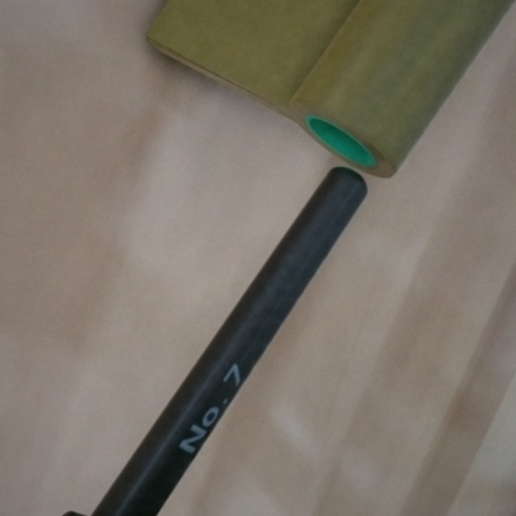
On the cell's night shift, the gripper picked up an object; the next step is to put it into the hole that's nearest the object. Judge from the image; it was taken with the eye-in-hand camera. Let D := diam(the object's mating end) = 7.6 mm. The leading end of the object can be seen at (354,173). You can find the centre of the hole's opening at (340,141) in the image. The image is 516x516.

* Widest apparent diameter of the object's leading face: 43 px
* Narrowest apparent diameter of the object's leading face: 16 px

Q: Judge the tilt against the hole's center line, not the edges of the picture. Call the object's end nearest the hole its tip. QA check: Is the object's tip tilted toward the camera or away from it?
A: The tip is tilted 8° away from the camera.

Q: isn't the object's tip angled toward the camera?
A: no
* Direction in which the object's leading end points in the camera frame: [0.56, -0.82, 0.14]
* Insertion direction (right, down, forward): [0.57, -0.82, 0.00]
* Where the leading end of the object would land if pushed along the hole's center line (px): (366,156)

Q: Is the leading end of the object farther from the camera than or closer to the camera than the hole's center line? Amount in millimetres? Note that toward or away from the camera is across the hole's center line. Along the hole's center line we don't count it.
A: 1.7 mm closer

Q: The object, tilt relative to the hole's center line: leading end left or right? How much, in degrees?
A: 1° left
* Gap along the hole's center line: 3.2 mm
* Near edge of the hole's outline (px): (345,132)
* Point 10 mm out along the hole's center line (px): (304,193)
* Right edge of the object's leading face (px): (372,185)
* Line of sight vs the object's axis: 69°
